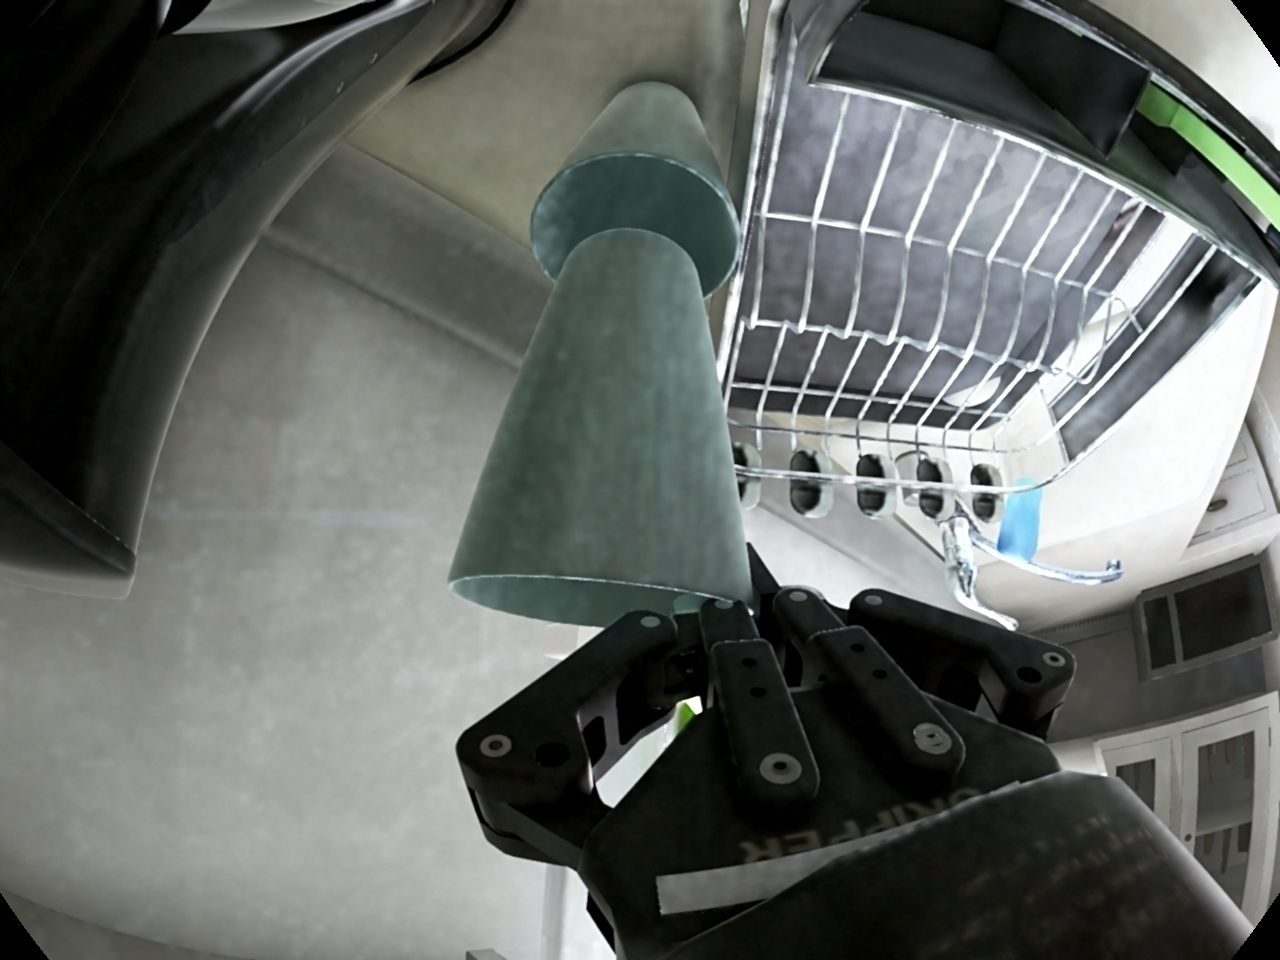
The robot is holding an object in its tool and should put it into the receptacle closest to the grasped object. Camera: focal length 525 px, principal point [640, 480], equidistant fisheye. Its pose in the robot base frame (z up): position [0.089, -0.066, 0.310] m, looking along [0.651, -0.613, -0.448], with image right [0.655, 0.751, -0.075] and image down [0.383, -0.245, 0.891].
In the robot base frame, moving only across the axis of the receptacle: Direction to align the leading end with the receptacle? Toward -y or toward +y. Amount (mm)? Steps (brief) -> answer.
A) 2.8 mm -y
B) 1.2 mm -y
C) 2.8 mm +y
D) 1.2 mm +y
Move to the right ≈ -0.6 mm, along [0.74, 0.67, 0.00]
Move further from the camera ≈ -4.3 mm, along [0.67, -0.74, 0.00]
y: -0.6 × 0.67 + -4.3 × -0.74 = 2.8 mm
Answer: C

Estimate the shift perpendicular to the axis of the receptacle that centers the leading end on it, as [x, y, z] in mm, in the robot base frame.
[-3.3, 2.8, 0.0]

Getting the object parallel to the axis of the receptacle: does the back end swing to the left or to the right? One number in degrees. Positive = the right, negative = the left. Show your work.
Leading end at [630, 274]
50 mm back along its center line: [619, 375]
If it were straight, that would be at [618, 369]
The difference has a component of 2.2 px to the right
At about 2.88 px/mm, that's 2.2 / 2.88 = 0.8 mm
Its back end leans asin(0.8 / 50) = 1° that way, so its leading end points to the left
Answer: -1

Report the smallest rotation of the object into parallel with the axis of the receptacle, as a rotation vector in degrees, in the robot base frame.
[-2, -3, 0]

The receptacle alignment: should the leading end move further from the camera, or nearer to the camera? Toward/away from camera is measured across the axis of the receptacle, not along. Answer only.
nearer

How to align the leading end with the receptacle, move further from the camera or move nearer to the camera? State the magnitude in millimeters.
4.3 mm nearer

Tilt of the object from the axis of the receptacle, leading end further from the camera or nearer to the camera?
nearer
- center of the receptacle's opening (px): [633, 243]
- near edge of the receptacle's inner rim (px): [646, 156]
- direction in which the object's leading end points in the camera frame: [0.07, -0.92, 0.39]
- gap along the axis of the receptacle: 15.6 mm
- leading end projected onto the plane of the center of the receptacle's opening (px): [634, 251]
